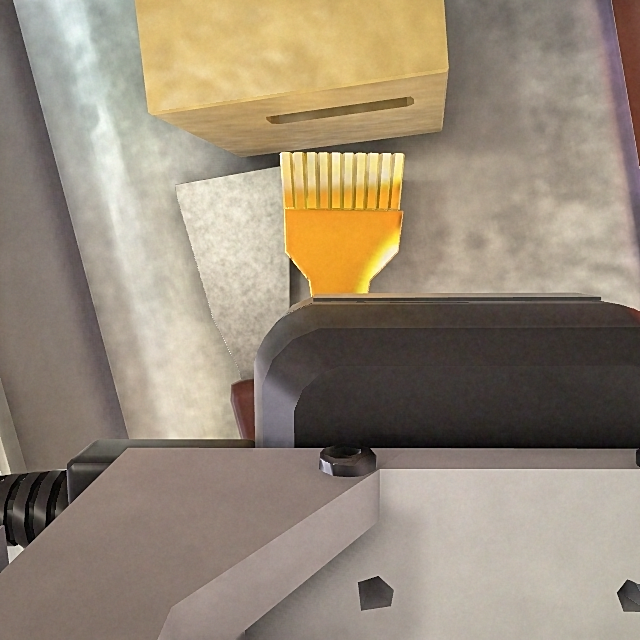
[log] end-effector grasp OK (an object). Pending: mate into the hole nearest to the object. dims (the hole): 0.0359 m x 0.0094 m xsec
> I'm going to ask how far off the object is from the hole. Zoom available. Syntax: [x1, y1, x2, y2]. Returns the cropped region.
[220, 30, 480, 290]
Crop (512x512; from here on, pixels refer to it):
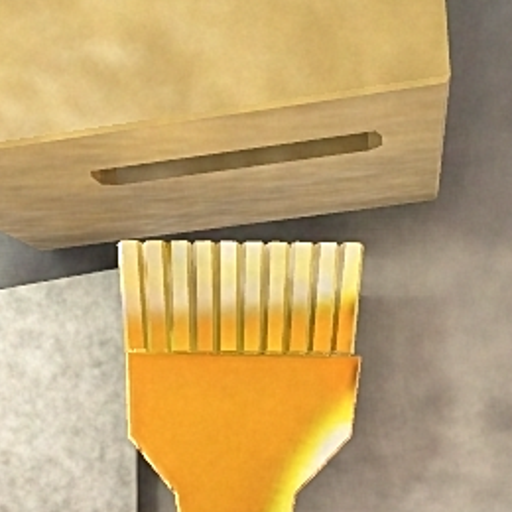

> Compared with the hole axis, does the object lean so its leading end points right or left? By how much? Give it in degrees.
Right, 6°

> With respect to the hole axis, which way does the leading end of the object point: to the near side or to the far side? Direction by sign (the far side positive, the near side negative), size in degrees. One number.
+2

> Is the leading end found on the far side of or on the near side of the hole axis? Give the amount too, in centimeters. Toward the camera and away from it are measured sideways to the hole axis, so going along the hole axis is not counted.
Far side, 0.9 cm

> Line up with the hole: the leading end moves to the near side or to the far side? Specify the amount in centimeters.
Near side, 0.9 cm

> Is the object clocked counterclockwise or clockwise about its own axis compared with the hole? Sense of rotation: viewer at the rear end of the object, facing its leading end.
Clockwise

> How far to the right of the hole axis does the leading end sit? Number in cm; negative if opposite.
0.0
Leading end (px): (240, 245)
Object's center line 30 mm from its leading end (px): (237, 472)
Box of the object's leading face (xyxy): [118, 239, 362, 250]
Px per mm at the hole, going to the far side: 1.9

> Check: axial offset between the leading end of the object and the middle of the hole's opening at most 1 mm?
No
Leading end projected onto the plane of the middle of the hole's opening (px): (234, 177)
